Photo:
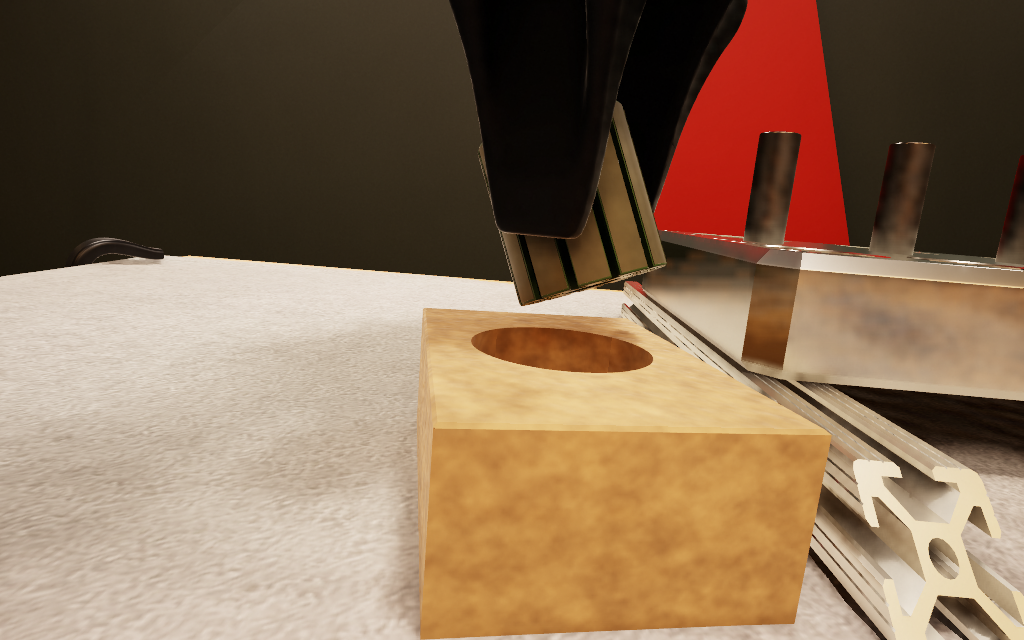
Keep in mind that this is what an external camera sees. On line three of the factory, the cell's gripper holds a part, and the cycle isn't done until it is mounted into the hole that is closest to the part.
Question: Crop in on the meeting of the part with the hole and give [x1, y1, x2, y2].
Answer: [410, 140, 790, 520]
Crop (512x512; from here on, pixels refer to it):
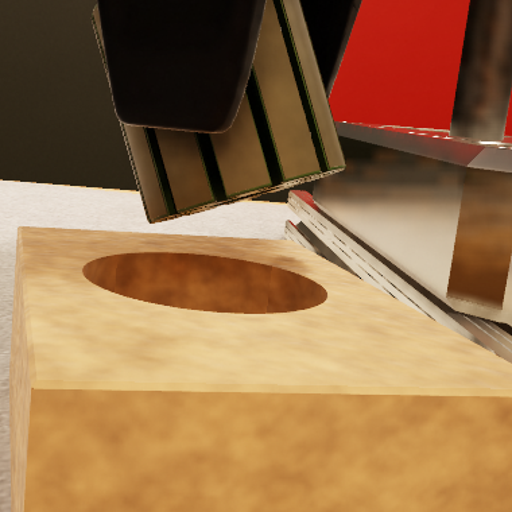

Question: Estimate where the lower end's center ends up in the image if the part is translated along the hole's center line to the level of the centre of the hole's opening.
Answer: x=238, y=266

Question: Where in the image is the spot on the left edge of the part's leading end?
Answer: x=148, y=224

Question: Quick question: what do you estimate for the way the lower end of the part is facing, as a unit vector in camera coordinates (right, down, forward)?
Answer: [0.27, 0.96, -0.01]

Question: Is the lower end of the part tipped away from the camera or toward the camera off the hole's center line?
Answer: Toward

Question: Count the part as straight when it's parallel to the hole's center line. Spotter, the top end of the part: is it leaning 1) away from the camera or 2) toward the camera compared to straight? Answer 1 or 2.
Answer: 1

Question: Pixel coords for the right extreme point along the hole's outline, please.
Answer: x=327, y=292

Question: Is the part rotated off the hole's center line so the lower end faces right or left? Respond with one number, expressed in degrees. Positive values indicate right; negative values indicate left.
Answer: +22

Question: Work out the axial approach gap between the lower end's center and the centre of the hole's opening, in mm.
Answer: 14.0 mm

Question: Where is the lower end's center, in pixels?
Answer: x=246, y=197

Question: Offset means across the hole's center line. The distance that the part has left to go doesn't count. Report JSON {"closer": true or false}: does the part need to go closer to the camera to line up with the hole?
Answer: {"closer": true}

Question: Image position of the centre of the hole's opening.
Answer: x=203, y=278

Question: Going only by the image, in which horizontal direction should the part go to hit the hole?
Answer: Leftward
